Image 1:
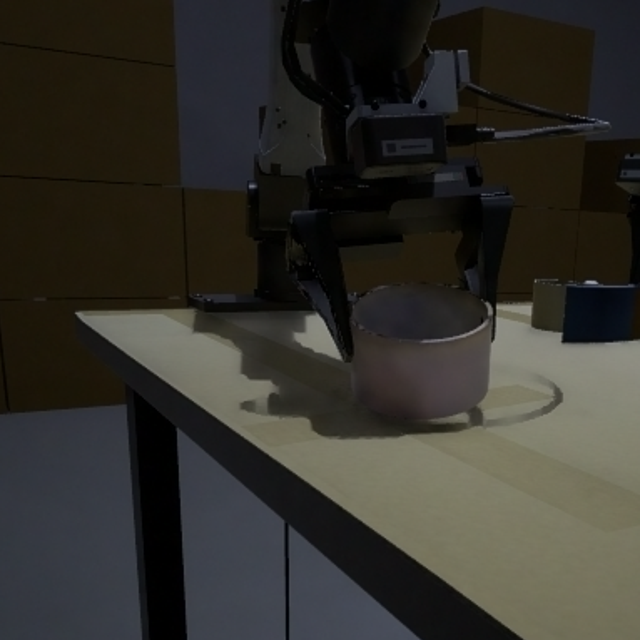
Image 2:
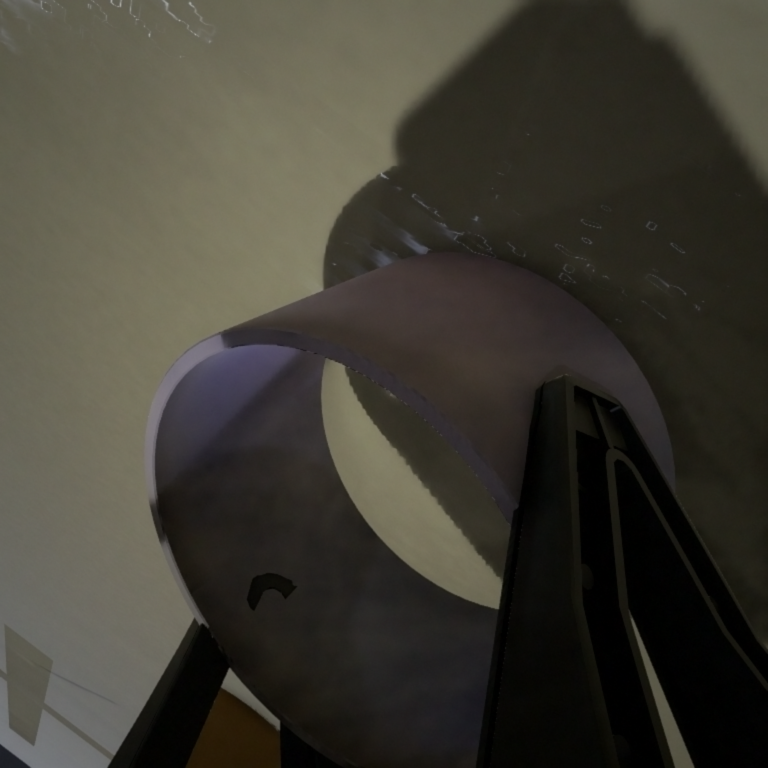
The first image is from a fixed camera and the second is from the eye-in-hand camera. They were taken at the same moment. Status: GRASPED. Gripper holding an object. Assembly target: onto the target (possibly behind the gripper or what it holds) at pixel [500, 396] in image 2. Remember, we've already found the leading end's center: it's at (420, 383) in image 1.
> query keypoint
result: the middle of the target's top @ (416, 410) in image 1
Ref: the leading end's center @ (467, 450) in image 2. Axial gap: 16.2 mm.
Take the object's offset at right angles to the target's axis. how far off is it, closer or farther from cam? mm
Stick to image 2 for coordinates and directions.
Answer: farther, 1.8 mm
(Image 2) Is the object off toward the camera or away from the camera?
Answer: away from the camera
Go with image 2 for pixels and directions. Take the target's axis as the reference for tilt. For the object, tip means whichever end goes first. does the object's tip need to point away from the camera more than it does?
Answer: no
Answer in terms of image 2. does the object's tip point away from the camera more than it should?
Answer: yes
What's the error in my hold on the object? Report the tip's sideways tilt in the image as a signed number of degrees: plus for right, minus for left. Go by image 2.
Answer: 11.7°
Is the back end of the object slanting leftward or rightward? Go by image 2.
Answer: It slants leftward.
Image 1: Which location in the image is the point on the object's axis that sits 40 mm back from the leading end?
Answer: (420, 322)
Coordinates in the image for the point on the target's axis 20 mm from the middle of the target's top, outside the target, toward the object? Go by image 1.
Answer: (417, 377)
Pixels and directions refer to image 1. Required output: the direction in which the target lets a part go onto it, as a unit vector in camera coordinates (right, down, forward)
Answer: [-0.05, 0.96, 0.29]
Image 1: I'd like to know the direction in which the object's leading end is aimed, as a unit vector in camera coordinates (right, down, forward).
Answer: [-0.03, 0.82, 0.57]
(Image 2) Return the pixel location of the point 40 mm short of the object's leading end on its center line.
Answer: (349, 552)
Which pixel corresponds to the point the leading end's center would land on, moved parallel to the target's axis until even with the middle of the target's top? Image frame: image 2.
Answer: (496, 400)
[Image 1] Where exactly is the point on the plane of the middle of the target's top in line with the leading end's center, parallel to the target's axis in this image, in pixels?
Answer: (419, 409)
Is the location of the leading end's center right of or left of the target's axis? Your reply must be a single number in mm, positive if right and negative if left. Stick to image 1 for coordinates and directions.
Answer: 1.6
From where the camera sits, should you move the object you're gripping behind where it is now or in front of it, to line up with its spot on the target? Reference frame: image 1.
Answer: In front
